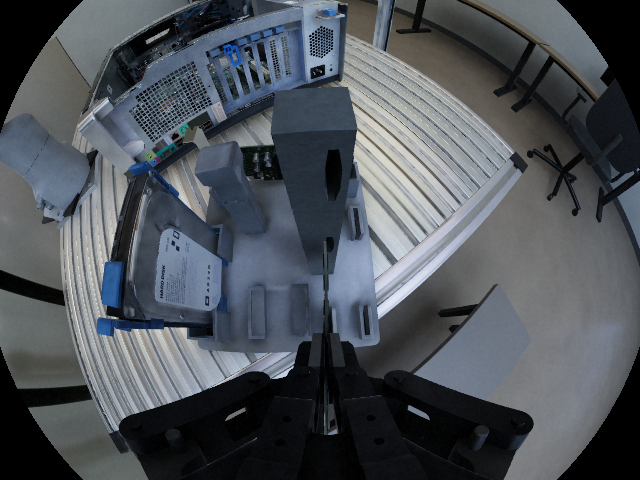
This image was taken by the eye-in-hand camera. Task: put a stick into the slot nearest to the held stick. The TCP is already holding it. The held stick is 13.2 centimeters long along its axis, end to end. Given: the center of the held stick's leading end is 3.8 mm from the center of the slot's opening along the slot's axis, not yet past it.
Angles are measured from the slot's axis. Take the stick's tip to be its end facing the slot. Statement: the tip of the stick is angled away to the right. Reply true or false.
true

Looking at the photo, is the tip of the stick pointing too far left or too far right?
It's pointing too far right.

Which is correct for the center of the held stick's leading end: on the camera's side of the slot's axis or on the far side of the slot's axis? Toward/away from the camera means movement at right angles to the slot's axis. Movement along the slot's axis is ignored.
Camera's side

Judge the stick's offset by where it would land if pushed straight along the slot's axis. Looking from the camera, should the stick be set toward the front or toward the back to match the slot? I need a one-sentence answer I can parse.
It should be set toward the back.

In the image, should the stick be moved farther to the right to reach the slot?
Yes

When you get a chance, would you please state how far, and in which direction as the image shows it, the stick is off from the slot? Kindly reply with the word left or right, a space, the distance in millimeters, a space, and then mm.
left 3.1 mm

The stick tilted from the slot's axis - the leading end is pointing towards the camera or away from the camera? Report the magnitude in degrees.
Towards, 2 degrees
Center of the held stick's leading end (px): [325, 247]
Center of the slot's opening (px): [329, 245]
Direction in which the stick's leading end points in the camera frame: [0.00, -0.95, 0.30]
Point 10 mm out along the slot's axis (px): [330, 259]
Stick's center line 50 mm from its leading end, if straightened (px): [329, 327]
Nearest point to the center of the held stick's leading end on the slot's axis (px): [329, 250]
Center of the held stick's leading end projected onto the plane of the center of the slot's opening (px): [324, 242]
